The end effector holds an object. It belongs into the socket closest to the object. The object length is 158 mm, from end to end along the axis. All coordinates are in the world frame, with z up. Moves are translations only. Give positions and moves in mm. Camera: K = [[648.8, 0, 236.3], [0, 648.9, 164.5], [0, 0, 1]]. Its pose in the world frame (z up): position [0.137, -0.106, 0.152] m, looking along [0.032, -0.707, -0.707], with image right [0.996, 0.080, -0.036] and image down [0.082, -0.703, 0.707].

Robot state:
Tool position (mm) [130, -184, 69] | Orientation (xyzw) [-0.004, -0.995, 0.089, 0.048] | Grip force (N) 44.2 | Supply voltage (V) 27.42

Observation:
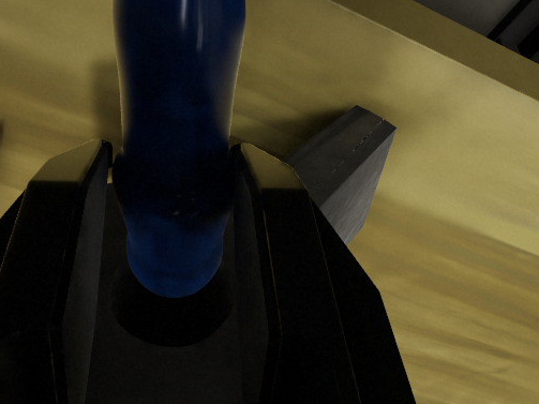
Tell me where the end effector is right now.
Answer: [130, -184, 69]
